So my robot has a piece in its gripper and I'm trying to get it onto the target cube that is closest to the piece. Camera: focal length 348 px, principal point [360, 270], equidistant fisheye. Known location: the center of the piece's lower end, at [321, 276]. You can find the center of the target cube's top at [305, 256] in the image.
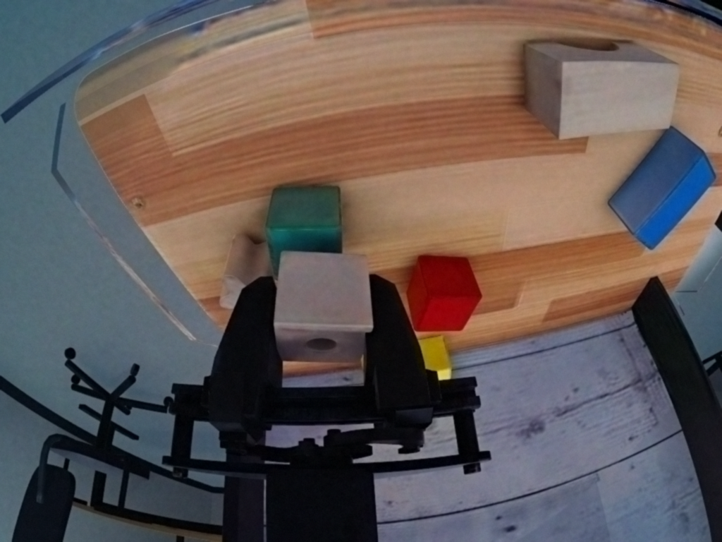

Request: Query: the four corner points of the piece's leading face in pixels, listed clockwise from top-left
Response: [280, 249], [367, 253], [356, 298], [283, 295]
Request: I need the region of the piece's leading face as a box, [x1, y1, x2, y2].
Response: [280, 249, 367, 298]
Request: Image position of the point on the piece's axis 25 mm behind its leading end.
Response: [321, 336]
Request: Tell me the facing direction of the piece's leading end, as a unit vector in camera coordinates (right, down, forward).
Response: [-0.05, -0.80, 0.60]
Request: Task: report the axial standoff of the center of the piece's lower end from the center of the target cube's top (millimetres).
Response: 9.6 mm
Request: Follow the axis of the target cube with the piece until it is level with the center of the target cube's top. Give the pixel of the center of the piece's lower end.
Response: [322, 258]
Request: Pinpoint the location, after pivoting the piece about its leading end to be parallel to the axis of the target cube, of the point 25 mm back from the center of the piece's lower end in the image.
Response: [321, 332]
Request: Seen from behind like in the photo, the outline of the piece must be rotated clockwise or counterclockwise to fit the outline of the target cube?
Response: counterclockwise
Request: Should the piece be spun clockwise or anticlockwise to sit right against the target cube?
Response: anticlockwise
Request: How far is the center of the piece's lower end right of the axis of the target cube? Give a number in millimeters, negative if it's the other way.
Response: 6.6
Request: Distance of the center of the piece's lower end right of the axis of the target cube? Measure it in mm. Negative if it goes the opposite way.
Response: 6.6
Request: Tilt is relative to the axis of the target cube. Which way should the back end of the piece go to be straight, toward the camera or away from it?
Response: Toward the camera, by 6°.
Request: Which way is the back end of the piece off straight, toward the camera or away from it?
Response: Away from the camera, by 6°.
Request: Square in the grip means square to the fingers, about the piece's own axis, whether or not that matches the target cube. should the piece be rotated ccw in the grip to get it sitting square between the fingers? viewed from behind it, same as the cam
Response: yes
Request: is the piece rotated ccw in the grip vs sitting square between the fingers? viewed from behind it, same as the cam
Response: no
